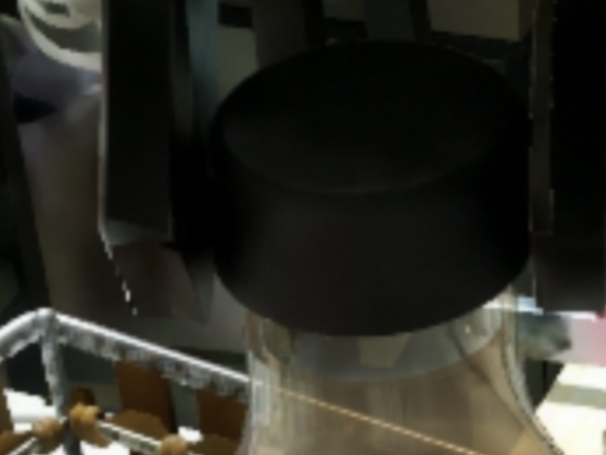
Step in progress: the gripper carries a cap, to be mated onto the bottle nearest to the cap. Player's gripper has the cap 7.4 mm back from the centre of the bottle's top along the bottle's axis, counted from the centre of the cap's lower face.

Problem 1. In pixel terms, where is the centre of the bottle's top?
(382, 315)
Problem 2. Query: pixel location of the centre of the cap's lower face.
(374, 243)
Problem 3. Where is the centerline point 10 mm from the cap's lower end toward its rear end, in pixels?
(368, 152)
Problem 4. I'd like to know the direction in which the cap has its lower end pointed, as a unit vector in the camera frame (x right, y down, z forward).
[0.02, 0.80, 0.60]
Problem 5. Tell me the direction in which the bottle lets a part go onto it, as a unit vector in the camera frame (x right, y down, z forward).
[0.05, 0.85, 0.52]
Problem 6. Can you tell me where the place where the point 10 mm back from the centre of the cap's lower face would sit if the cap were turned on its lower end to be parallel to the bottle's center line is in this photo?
(365, 147)
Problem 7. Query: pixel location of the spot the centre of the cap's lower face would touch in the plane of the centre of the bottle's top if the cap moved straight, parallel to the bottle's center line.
(380, 312)
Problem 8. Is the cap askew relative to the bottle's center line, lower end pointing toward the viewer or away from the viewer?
away
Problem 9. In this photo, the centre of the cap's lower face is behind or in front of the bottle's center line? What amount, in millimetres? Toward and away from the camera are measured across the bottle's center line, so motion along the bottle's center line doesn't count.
0.6 mm behind
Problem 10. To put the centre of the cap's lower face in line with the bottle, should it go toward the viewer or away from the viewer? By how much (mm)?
0.6 mm toward
